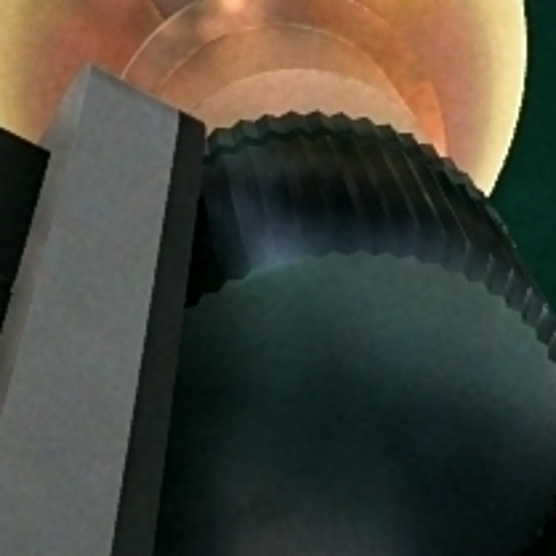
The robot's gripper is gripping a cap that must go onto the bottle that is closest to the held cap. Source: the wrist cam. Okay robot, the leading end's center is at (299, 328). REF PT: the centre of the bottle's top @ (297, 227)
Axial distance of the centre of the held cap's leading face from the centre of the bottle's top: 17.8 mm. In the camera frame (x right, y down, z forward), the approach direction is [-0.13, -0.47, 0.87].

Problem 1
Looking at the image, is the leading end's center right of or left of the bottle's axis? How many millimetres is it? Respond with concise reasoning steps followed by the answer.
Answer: Leading end at (299, 328), bottle at (297, 227)
Gap along the axis ≈ 17.8 mm
Pushed straight on, it lands at (275, 232)
Its miss has a component of 23.1 px left
Scale that way ≈ 12.75 px/mm
Offset = 23.1 / 12.75 = 1.8 mm
=> Left, 1.8 mm
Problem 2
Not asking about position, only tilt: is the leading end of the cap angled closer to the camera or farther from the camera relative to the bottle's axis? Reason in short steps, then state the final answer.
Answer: Leading end at (299, 328)
10 mm back along its center line: (320, 405)
If it were straight, that would be at (317, 398)
The difference has a component of 7.9 px farther from the camera
At about 14.56 px/mm, that's 7.9 / 14.56 = 0.5 mm
Its back end leans asin(0.5 / 10) = 3° that way, so its leading end points closer to the camera
=> Closer
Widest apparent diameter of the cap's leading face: 451 px
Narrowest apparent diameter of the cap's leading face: 396 px
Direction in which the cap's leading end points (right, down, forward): [-0.14, -0.51, 0.85]
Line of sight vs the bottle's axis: 21°
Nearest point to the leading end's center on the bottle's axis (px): (326, 321)
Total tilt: 3°
